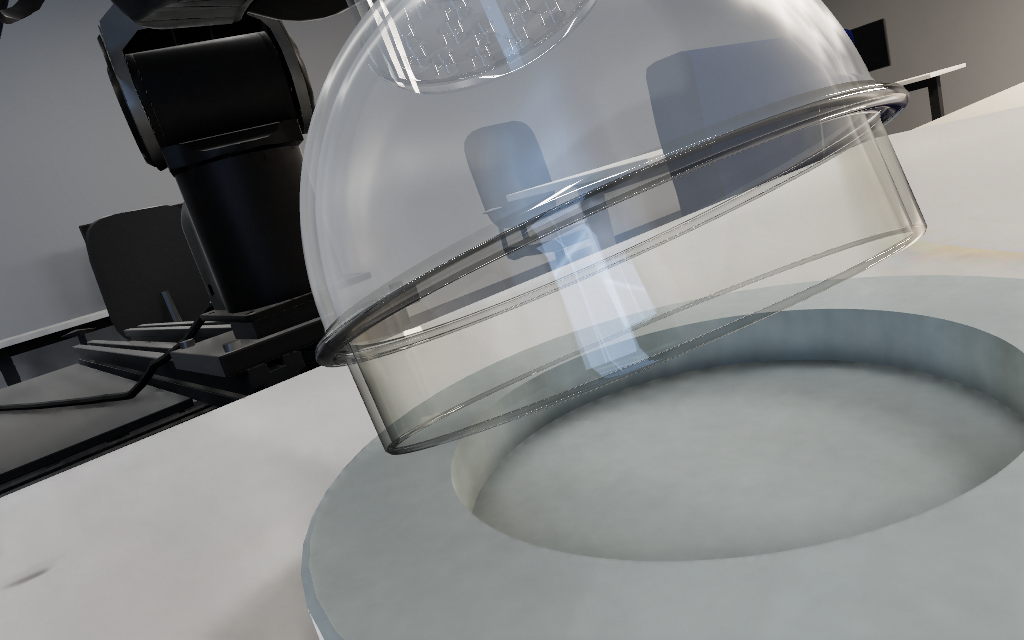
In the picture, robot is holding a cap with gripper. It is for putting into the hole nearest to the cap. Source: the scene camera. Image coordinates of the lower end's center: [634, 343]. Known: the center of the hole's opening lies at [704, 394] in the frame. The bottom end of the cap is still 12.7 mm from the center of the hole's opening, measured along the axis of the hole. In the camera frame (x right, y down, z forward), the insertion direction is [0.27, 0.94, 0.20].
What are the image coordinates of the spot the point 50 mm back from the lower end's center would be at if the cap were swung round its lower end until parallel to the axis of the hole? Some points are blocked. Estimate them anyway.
[551, 0]
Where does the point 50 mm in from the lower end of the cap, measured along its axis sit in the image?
[505, 48]
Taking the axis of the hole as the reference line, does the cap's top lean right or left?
Left
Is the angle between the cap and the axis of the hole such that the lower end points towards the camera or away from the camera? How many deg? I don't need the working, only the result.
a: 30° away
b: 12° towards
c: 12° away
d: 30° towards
b
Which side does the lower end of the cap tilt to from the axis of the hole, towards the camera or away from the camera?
Towards
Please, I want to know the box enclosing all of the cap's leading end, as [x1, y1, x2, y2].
[387, 228, 926, 456]
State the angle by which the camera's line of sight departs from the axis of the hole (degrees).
68°
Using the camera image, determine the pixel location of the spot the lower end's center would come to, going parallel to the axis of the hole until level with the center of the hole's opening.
[653, 419]
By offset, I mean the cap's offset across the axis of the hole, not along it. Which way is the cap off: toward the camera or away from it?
Toward the camera, 6 mm.
